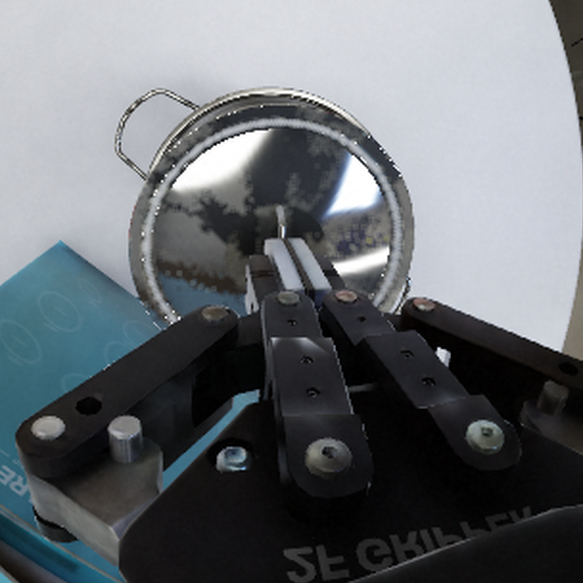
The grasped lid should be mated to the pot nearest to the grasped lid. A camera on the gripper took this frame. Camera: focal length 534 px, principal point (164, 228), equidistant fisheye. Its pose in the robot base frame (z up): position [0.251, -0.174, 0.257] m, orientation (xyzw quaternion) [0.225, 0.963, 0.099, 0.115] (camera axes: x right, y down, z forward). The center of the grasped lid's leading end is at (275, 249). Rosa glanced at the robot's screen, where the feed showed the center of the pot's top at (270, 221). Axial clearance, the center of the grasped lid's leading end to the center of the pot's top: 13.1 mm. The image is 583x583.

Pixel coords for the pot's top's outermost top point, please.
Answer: (274, 85)

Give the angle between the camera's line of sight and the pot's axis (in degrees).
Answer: 13

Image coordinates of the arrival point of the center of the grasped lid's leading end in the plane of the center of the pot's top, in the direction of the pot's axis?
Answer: (274, 239)

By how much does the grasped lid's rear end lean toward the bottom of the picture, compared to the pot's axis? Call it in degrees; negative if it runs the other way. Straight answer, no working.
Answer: 5

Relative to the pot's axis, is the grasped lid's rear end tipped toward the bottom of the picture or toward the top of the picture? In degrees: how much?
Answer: 5° down

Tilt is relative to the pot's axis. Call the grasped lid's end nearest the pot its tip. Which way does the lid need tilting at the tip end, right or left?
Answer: Right

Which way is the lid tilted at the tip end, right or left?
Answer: Left

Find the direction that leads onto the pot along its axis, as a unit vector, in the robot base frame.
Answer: [0.00, 0.00, -1.00]

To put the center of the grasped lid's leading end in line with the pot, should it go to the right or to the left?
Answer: Left

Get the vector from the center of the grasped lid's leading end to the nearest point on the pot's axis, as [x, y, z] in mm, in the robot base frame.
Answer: [-1.5, -6.6, 0.0]

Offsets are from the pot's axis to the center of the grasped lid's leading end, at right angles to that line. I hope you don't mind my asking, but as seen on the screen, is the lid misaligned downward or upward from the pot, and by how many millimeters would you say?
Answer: Downward, 6.6 mm

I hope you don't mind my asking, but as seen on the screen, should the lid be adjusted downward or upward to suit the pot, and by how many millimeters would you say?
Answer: Upward, 6.6 mm

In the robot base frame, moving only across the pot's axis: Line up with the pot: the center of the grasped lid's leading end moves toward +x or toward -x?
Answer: -x

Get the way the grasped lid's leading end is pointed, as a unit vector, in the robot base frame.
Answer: [0.06, -0.13, -0.99]

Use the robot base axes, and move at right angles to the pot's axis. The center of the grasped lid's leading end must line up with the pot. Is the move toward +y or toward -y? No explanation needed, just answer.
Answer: -y

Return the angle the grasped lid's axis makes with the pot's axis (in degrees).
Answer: 8
